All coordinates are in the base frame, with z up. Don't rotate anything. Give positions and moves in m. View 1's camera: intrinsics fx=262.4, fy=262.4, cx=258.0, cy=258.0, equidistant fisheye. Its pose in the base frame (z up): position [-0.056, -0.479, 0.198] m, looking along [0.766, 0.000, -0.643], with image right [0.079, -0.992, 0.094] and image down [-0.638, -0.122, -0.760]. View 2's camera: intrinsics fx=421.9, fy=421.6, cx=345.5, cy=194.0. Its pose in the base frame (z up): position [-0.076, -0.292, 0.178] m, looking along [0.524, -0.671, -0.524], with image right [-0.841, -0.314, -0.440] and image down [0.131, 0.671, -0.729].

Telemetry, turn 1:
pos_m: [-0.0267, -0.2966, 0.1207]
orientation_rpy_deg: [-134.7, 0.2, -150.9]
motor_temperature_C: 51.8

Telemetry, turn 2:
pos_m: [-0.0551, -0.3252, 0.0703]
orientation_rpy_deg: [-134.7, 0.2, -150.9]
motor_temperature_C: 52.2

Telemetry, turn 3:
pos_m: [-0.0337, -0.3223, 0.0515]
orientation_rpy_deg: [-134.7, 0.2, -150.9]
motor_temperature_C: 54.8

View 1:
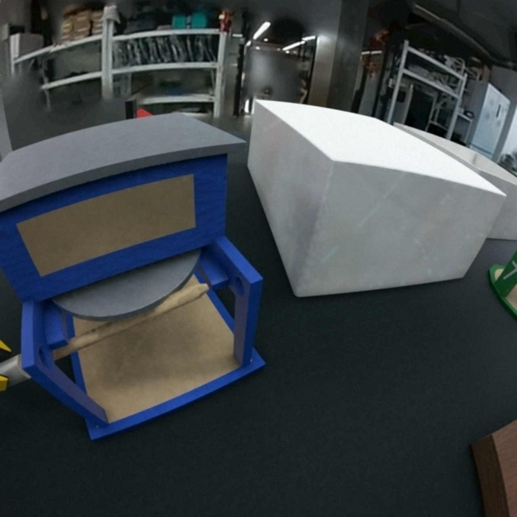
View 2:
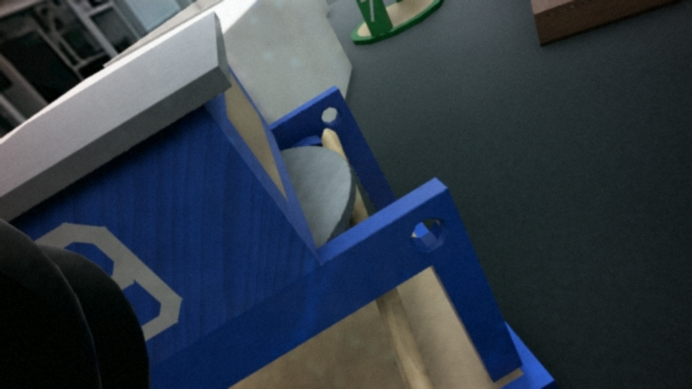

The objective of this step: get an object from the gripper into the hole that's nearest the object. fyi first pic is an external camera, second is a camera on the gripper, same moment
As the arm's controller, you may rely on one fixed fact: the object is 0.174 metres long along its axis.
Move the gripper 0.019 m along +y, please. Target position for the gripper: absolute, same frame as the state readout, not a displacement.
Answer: [-0.0337, -0.3033, 0.0515]

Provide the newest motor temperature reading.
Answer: 54.8 C

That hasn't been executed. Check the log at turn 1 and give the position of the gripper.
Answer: [-0.0267, -0.2966, 0.1207]
